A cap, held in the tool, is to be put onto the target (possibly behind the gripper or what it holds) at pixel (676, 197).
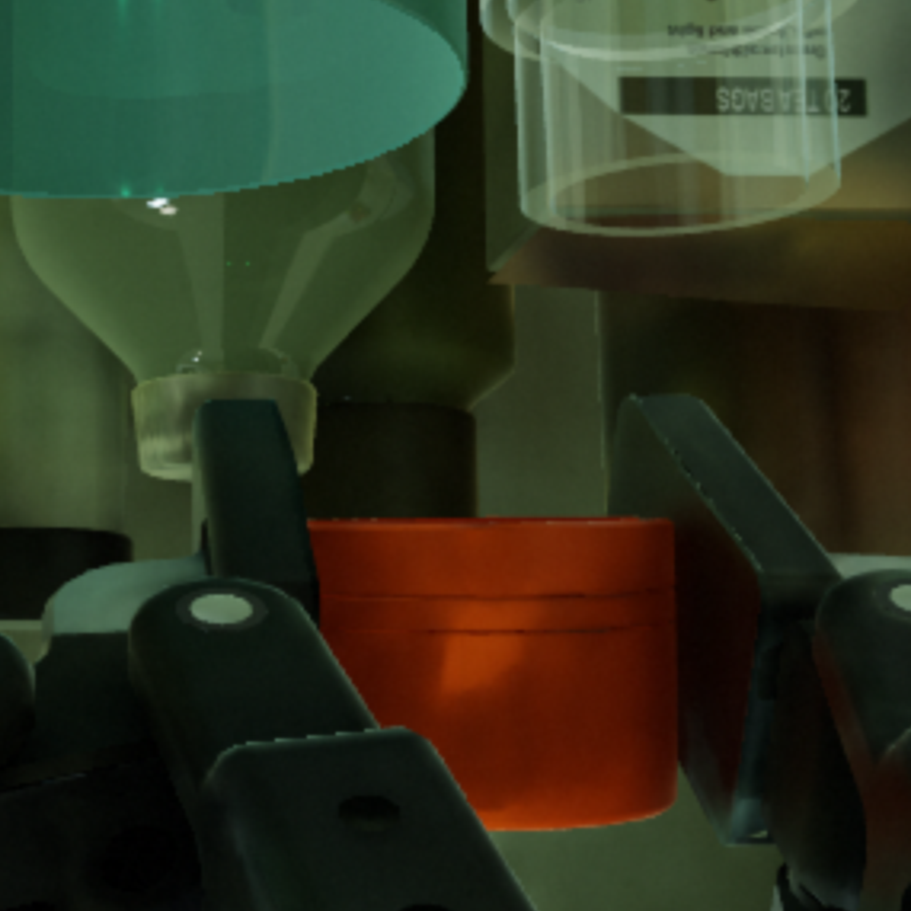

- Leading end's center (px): (469, 520)
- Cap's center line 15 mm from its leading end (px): (473, 705)
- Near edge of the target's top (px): (683, 152)
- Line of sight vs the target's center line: 74.8°
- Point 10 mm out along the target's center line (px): (682, 311)
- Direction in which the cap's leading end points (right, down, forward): [-0.01, -1.00, 0.04]
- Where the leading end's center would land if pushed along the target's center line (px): (459, 184)
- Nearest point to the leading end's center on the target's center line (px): (692, 525)
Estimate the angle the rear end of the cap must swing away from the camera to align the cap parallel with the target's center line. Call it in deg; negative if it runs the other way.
-7.0
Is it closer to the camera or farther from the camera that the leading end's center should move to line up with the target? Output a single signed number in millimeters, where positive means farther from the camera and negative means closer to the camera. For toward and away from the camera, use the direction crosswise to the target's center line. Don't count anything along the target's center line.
8.4
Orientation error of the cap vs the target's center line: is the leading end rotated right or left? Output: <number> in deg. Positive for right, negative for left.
0.9
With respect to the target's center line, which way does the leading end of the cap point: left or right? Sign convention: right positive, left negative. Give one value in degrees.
0.9
